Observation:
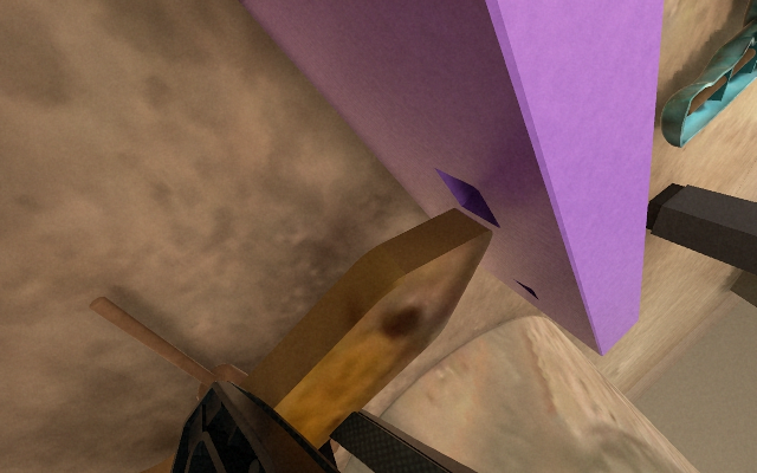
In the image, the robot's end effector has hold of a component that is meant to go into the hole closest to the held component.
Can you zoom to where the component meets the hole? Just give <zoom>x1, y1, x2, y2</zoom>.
<zoom>320, 100, 590, 370</zoom>
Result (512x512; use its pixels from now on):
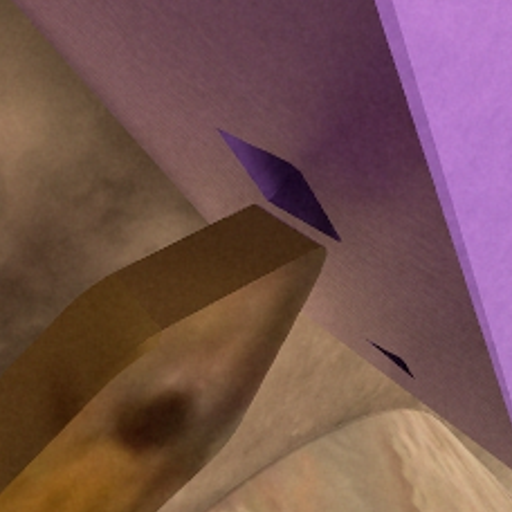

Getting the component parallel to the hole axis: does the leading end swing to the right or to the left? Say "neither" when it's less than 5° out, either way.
neither

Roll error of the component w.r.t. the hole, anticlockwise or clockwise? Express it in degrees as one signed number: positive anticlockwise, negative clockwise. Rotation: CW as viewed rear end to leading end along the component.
+1

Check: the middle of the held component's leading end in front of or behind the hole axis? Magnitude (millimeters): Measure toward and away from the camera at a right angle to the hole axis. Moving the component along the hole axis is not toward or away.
2 mm in front

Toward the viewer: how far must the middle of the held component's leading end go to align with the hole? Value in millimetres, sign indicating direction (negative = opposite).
-2

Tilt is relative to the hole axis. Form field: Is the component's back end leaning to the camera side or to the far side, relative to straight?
The back end leans 2° to the far side.

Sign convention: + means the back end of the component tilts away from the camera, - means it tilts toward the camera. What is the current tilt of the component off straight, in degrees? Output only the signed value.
+2

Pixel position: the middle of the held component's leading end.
[293, 226]

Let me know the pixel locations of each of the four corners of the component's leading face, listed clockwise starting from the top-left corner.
[255, 198], [325, 243], [335, 257], [265, 212]

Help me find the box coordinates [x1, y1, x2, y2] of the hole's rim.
[215, 127, 344, 245]

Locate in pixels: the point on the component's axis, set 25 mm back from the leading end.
[163, 359]

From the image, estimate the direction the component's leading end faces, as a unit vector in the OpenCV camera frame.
[0.68, -0.73, -0.08]

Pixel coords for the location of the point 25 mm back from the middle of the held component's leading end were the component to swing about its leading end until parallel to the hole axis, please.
[167, 363]

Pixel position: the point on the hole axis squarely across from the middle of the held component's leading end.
[263, 205]
